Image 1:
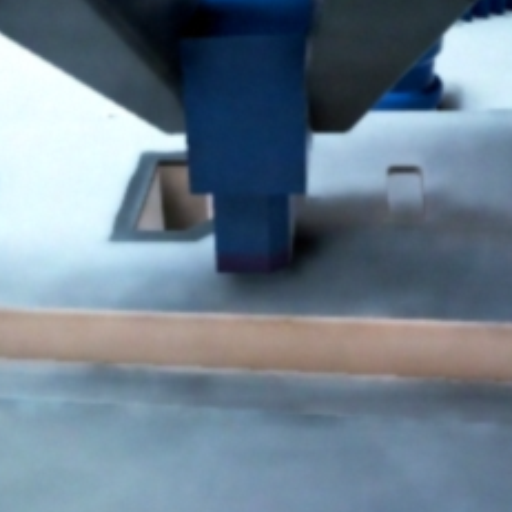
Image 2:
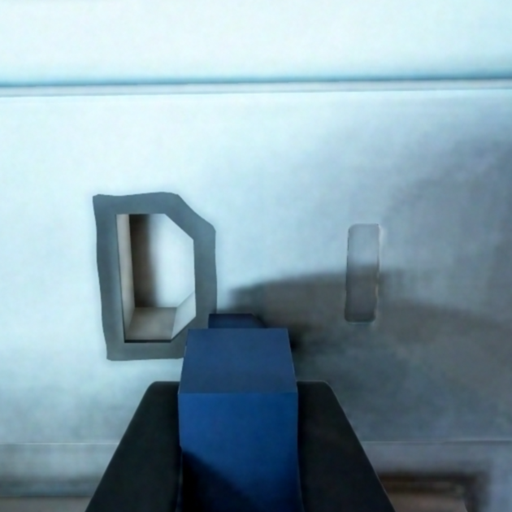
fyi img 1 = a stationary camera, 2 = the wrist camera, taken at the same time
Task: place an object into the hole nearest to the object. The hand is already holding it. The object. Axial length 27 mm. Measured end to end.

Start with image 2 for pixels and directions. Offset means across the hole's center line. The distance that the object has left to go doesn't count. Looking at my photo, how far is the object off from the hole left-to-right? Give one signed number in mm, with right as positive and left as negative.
+12 mm

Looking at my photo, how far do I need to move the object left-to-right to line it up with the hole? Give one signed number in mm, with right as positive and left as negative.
-12 mm

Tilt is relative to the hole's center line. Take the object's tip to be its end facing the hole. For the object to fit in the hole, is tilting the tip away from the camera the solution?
No

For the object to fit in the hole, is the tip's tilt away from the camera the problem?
Yes

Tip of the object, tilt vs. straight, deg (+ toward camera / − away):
-4°

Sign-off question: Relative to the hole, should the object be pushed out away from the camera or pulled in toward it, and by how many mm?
In toward the camera, 11 mm

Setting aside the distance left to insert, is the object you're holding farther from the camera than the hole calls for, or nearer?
Farther

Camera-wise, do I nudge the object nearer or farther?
nearer
